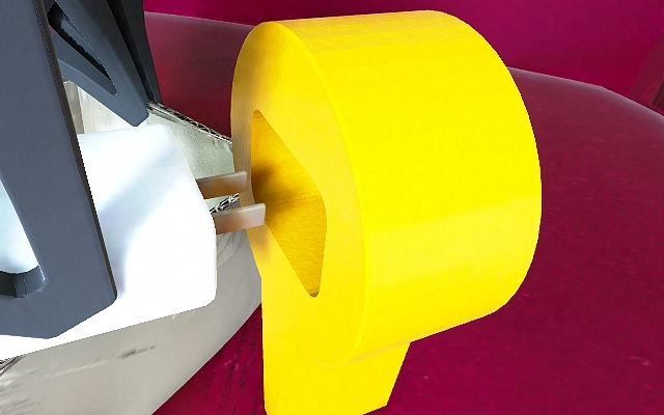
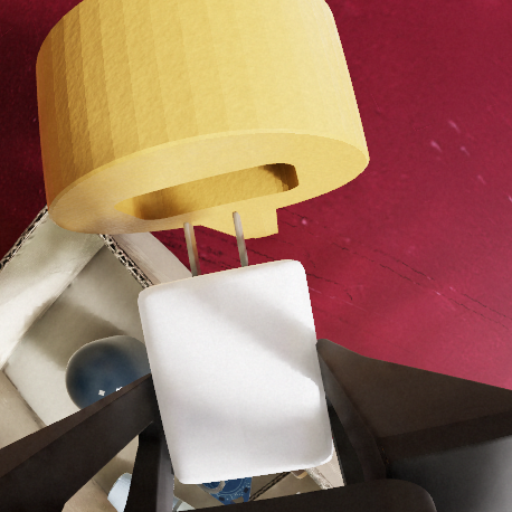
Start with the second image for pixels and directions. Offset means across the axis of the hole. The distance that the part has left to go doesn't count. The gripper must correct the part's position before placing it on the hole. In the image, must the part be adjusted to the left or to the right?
To the right
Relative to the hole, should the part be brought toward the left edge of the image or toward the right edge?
It should be brought toward the right edge.
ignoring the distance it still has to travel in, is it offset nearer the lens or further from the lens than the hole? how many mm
nearer the lens, 2.4 mm
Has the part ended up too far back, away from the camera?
No
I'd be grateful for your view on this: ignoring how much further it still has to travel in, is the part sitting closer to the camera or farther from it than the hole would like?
closer
